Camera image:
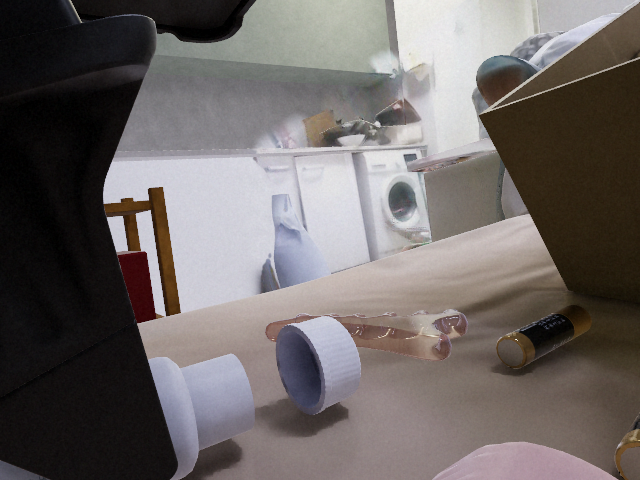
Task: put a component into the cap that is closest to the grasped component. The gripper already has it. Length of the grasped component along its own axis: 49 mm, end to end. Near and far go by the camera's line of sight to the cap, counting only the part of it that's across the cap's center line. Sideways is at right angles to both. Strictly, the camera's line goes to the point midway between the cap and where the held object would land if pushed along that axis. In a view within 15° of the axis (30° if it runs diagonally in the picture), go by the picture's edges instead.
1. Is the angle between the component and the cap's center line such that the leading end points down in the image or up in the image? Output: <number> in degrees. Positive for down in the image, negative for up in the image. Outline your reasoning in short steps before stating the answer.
Leading end at [239, 391]
30 mm back along its center line: [107, 436]
If it were straight, that would be at [108, 439]
The difference has a component of 3.3 px up in the image
At about 4.92 px/mm, that's 3.3 / 4.92 = 0.7 mm
Its back end leans asin(0.7 / 30) = 1° that way, so its leading end points down in the image
Answer: 1

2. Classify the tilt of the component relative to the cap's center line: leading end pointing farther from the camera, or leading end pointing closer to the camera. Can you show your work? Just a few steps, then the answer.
If it were straight, the component would be seen about 70° from end-on
It's seen about 73° from end-on
Its back end leans 73 - 70 = 3° farther from the camera, so its leading end points closer to the camera
Answer: Closer
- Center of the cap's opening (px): [298, 369]
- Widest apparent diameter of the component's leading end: 79 px
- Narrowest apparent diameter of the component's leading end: 22 px
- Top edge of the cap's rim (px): [286, 332]
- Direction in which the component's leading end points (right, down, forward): [0.85, -0.14, 0.52]
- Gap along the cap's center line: 17.8 mm
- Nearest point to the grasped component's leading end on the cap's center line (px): [239, 391]
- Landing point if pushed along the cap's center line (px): [298, 369]
